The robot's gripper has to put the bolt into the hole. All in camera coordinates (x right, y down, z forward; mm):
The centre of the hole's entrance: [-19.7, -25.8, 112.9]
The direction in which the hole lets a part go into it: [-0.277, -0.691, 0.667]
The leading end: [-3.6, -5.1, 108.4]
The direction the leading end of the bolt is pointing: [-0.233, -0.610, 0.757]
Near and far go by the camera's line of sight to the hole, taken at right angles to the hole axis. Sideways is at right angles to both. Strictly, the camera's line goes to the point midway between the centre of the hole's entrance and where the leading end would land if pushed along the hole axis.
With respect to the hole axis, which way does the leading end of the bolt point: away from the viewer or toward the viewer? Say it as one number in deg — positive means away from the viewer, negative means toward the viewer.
7.3
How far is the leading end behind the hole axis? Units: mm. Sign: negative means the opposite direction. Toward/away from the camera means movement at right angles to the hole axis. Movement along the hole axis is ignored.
13
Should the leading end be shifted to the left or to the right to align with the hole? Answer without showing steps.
Left
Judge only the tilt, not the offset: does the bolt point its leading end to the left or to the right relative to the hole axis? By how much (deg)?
Right, 1.2°
